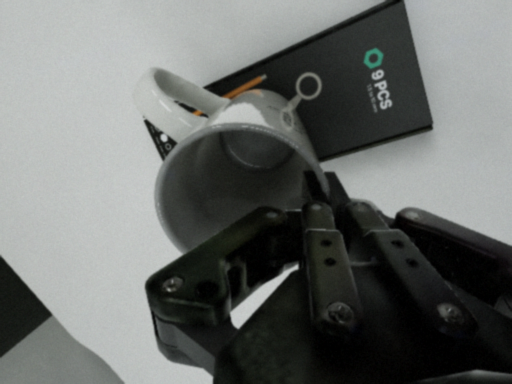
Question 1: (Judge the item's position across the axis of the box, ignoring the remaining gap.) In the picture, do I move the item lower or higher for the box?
Move it higher in the picture.
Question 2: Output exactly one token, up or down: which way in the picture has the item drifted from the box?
down
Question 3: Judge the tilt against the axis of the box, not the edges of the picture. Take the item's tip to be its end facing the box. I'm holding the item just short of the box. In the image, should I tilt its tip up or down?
Down
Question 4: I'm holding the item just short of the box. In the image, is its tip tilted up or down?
Up
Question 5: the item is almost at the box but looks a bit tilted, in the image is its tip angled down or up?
its tip is angled up.
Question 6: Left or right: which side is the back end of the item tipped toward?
Right
